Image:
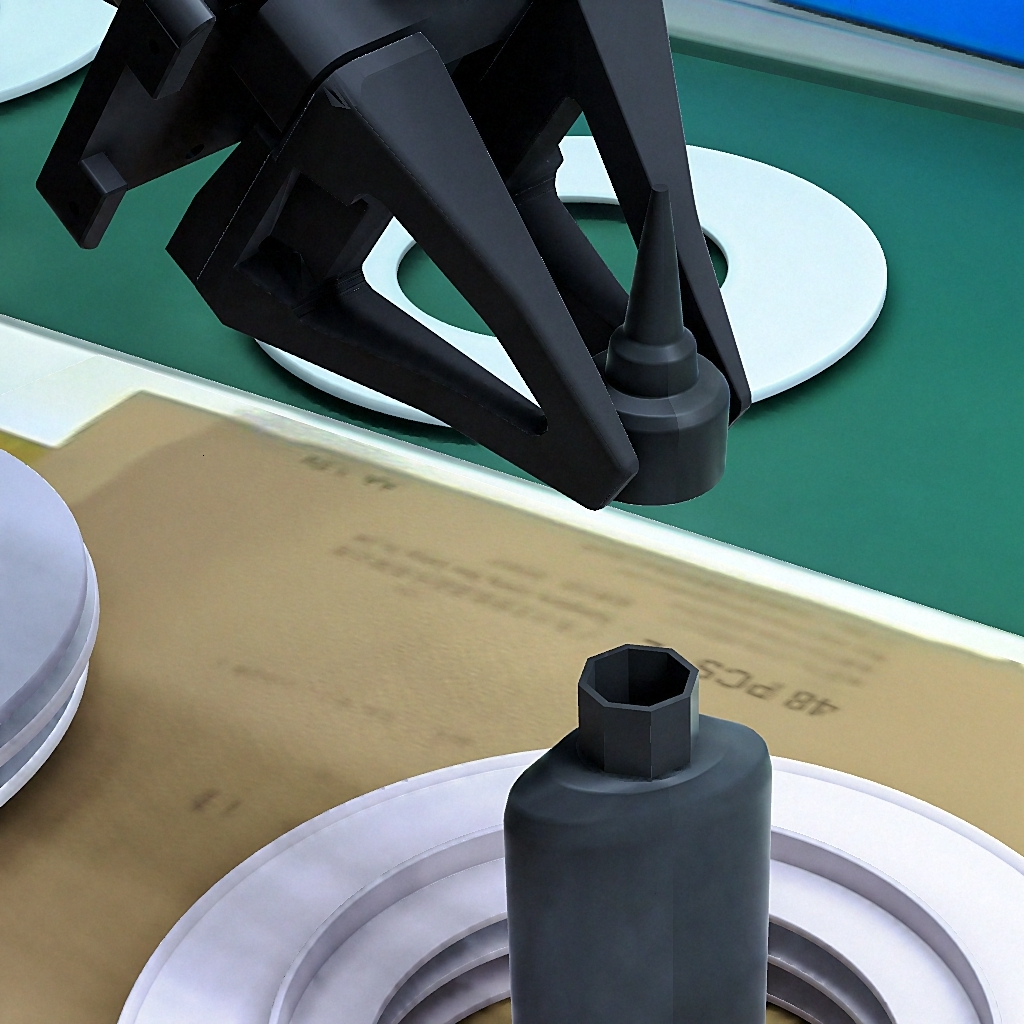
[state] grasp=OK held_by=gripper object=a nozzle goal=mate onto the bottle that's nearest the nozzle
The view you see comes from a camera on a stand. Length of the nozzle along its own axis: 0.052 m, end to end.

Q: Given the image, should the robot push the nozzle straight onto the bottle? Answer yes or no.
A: No. Swing the nozzle's upper end 2° left and 4° farther from the camera, pivoting on its bottom. Shift the nozzle 1.7 mm left and 8.2 mm closer to the camera. Then push it straight on.

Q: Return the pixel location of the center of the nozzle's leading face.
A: (647, 462)

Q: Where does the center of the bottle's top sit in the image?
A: (638, 677)

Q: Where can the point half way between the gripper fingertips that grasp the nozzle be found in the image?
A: (675, 457)

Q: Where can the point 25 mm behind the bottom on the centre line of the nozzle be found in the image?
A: (653, 334)

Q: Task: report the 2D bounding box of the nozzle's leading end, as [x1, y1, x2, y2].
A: [569, 420, 725, 507]

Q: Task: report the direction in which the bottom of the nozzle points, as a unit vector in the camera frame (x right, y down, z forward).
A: [-0.01, 0.82, 0.57]

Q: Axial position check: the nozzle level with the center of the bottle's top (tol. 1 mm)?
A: No

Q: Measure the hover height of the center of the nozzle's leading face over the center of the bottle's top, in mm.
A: 37.5

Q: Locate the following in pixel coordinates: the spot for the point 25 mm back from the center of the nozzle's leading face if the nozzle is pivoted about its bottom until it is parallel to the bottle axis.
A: (646, 329)

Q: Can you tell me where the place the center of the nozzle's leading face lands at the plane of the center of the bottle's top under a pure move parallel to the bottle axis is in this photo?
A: (648, 650)
